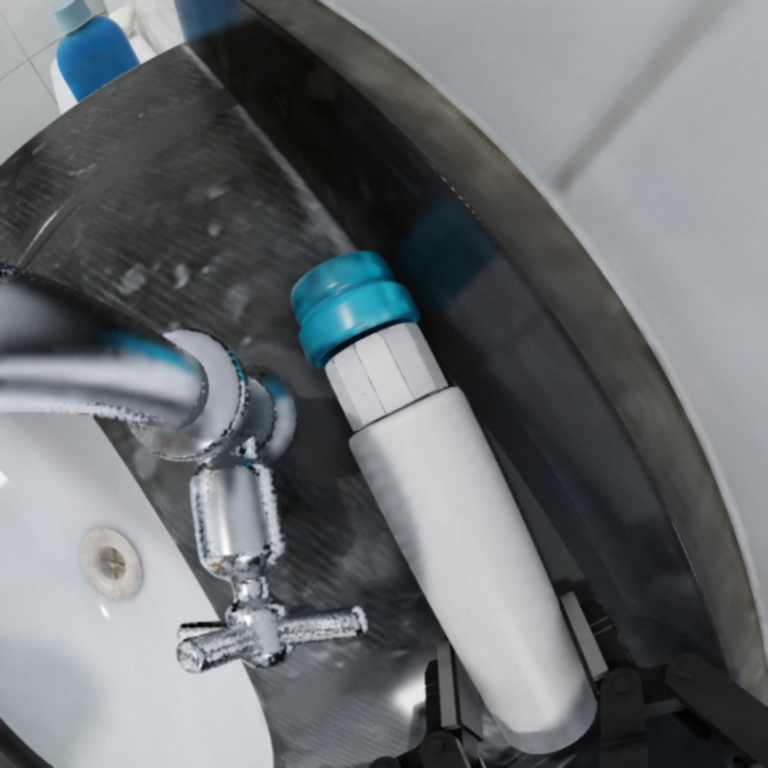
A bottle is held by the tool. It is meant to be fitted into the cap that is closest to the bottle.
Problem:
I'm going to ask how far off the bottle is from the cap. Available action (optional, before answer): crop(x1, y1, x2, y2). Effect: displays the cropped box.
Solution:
crop(180, 270, 580, 670)
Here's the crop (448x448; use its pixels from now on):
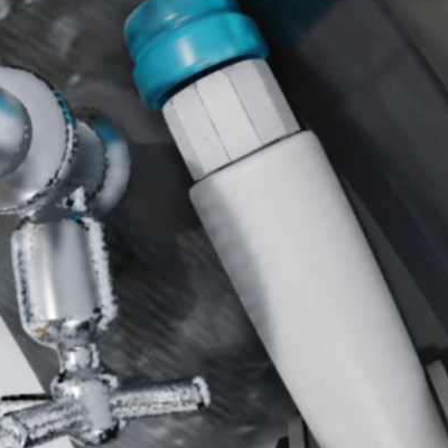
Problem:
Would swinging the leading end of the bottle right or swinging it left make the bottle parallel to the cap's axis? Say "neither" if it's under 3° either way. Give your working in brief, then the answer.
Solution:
Leading end at (213, 86)
50 mm back along its center line: (289, 242)
If it were straight, that would be at (287, 243)
The difference has a component of 2.8 px right
At about 3.49 px/mm, that's 2.8 / 3.49 = 0.8 mm
Its tail end leans asin(0.8 / 50) = 1° that way, so its leading end points left
=> neither
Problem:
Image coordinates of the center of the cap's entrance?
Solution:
(209, 82)
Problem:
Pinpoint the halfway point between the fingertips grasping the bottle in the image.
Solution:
(375, 417)
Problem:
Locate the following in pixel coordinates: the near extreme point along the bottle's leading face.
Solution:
(208, 74)
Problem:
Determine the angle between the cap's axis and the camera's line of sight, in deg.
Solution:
78°
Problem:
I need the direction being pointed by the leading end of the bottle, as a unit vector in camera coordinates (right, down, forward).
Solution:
[-0.44, -0.89, 0.11]
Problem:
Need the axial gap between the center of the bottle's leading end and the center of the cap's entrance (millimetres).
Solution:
1.4 mm
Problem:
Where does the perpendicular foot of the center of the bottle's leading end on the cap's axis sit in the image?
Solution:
(211, 86)
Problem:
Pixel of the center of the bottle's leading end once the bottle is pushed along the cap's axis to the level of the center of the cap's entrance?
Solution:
(211, 82)
